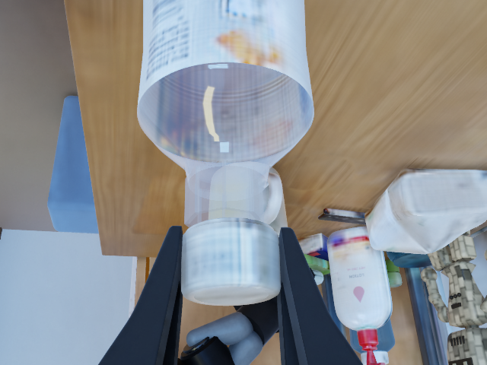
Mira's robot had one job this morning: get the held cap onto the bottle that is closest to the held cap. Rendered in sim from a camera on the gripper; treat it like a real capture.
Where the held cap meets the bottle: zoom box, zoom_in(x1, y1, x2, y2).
zoom_in(170, 180, 320, 330)
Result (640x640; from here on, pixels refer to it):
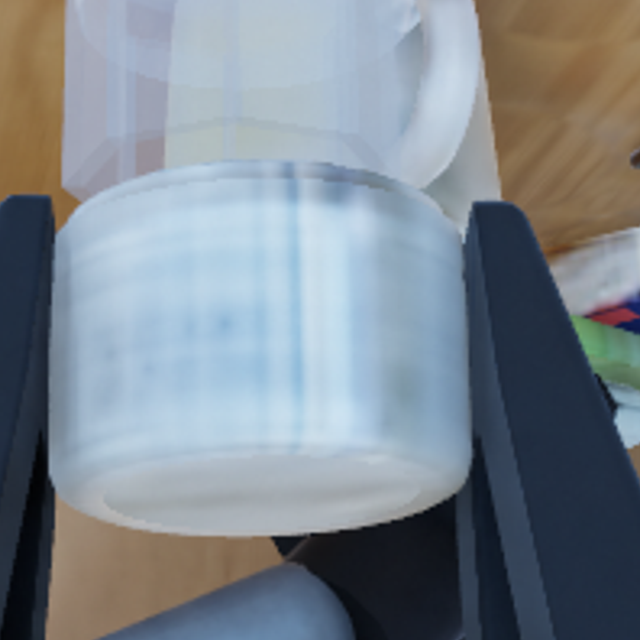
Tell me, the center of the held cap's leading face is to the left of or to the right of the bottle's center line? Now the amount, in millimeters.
1.6 mm right
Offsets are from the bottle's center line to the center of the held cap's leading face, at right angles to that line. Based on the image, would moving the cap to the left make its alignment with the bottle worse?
No
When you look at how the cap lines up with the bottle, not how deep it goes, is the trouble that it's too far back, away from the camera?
Yes
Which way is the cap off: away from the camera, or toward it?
away
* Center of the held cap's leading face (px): [256, 224]
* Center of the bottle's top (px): [232, 184]
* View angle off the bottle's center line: 68°
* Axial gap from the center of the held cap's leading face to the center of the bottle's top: 2.4 mm
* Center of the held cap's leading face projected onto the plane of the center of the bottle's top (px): [255, 193]
